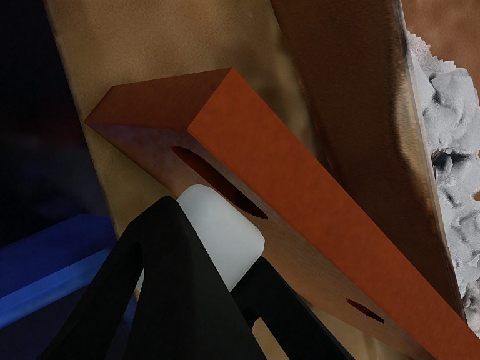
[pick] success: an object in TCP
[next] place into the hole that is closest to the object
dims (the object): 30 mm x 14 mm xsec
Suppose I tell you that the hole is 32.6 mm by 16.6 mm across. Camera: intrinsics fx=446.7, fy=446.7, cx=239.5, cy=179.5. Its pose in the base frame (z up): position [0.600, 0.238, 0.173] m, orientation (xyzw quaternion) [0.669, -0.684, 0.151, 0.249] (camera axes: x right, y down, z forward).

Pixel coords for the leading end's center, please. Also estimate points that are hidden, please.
(236, 210)
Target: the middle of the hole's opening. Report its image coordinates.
(220, 184)
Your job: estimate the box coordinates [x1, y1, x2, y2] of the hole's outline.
[170, 145, 268, 219]
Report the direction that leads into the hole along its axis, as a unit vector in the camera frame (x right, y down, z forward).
[0.55, -0.80, 0.24]
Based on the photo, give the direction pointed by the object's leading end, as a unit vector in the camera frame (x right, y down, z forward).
[0.65, -0.76, 0.08]
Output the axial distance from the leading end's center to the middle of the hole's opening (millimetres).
3.3 mm
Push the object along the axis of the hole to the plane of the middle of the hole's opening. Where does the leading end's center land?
(243, 199)
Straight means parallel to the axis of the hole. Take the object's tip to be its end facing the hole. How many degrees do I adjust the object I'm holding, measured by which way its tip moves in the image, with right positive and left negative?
-6°
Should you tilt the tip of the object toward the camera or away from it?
away
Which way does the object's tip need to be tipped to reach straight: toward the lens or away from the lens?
Away from the lens, by 9°.
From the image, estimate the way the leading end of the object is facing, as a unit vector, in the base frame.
[0.75, -0.63, 0.19]
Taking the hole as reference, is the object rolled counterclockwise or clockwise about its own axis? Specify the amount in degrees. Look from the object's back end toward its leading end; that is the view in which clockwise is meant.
clockwise, 16 deg
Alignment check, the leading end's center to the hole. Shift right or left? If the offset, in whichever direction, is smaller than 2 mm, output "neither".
left
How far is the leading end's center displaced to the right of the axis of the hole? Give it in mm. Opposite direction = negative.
+7.3
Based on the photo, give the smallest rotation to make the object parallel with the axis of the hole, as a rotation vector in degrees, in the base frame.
[7, 9, 0]
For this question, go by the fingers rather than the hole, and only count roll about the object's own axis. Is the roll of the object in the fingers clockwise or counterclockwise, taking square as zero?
clockwise
